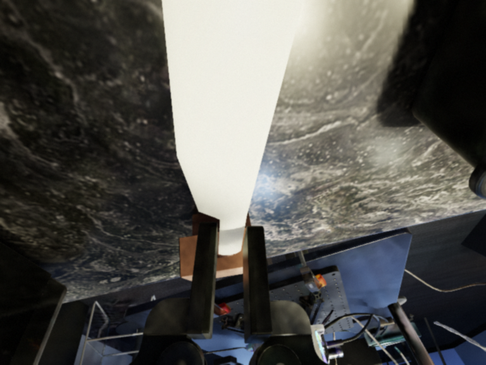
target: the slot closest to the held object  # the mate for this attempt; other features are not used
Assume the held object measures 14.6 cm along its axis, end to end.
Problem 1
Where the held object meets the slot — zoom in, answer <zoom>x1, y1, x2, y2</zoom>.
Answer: <zoom>180, 190, 280, 290</zoom>
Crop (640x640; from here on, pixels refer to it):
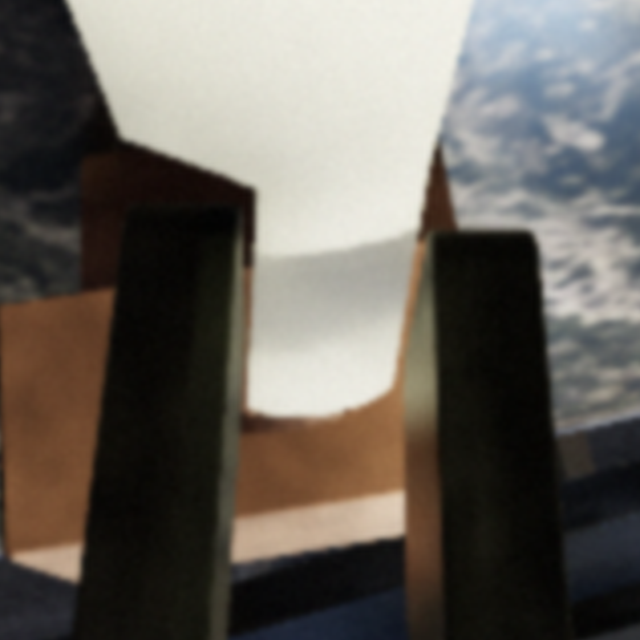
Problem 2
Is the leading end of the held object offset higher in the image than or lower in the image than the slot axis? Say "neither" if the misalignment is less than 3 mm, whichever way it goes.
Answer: neither
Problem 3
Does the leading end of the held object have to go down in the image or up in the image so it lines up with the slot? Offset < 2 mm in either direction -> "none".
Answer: none
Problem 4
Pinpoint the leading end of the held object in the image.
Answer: [321, 407]
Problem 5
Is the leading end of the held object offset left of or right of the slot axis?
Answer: right
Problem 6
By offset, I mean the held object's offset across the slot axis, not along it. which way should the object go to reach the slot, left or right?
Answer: left
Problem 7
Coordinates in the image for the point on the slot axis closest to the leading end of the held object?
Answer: [269, 391]
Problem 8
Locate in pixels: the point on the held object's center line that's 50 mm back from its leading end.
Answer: [317, 270]
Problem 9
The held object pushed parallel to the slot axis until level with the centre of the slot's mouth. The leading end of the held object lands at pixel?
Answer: [330, 433]
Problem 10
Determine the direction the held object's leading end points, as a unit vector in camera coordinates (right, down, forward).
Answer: [-0.04, 0.44, 0.90]
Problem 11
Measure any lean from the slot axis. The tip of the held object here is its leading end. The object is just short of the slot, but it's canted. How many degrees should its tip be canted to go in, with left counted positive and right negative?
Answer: -3°
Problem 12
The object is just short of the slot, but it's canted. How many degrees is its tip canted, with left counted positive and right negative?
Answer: +3°
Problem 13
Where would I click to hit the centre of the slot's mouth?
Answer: [283, 418]
